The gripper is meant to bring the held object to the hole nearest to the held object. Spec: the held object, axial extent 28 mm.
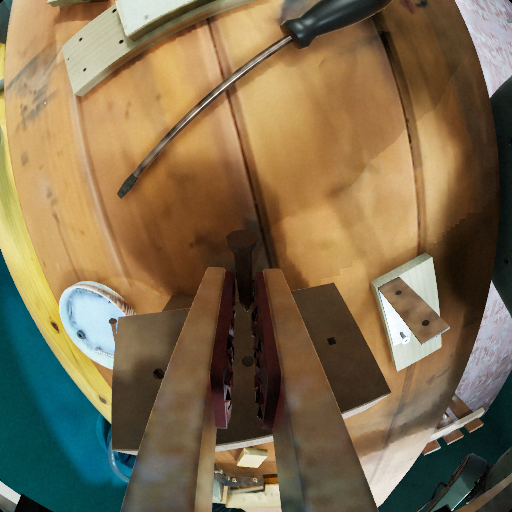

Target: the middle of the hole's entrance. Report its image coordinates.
(247, 361)

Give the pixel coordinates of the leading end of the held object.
(246, 310)

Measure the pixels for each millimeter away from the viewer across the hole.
2.2

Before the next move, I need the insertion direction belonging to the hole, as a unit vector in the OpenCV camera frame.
[-0.01, 0.74, 0.67]

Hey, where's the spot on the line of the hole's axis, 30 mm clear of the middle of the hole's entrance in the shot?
(246, 322)

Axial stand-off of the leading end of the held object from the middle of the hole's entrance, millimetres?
29.0 mm

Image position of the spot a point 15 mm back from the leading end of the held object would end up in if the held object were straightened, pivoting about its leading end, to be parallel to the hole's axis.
(245, 279)

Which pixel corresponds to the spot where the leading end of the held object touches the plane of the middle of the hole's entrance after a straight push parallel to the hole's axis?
(247, 350)

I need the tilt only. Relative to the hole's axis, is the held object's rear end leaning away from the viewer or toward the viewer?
Away

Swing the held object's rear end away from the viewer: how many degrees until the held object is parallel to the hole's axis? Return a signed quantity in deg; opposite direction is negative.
-5.2

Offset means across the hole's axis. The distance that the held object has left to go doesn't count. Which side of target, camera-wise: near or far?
Far.

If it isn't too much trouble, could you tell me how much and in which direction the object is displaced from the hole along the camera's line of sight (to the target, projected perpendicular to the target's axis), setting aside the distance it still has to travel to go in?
5.0 mm away from the camera

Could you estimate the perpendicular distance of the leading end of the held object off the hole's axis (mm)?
5.0 mm
